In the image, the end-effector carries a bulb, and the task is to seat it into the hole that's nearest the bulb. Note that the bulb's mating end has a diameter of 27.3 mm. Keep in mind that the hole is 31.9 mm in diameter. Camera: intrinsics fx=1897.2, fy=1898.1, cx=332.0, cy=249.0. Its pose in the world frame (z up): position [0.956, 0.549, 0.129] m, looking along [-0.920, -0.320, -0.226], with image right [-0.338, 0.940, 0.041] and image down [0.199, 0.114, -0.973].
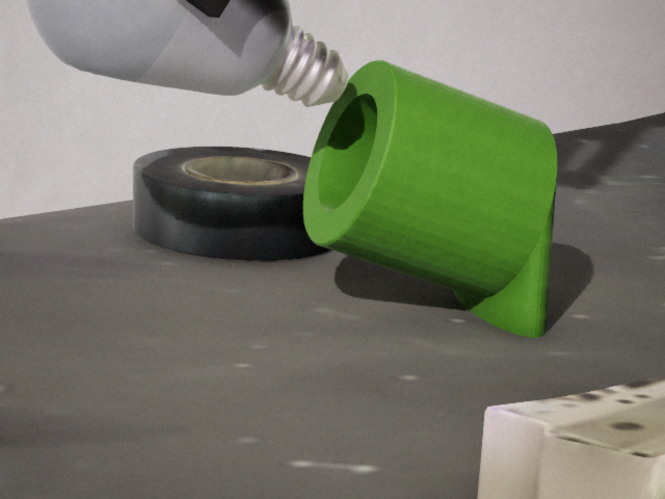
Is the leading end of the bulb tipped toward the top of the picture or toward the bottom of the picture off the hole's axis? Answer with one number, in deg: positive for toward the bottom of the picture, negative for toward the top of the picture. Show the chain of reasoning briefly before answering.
Leading end at (343, 90)
30 mm back along its center line: (243, 35)
If it were straight, that would be at (237, 50)
The difference has a component of 16.2 px toward the top of the picture
At about 4.04 px/mm, that's 16.2 / 4.04 = 4.0 mm
Its rear end leans asin(4.0 / 30) = 8° that way, so its leading end points toward the bottom of the picture
Answer: 8

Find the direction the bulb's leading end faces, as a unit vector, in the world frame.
[-0.53, 0.71, -0.46]

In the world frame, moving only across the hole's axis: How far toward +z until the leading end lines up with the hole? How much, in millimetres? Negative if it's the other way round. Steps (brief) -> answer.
Move toward the bottom of the picture ≈ 14.4 mm, along [0.24, -0.23, -0.94]
Move further from the camera ≈ -1.7 mm, along [-0.78, -0.62, -0.05]
z: 14.4 × -0.94 + -1.7 × -0.05 = -13.5 mm
Answer: -13.5

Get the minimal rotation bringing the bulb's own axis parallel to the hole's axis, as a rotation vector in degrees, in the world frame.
[6, 5, 1]
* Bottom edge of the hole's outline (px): (325, 210)
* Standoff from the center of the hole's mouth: 6.1 mm
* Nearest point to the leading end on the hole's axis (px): (326, 144)
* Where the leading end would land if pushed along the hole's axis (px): (364, 97)
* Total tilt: 8°
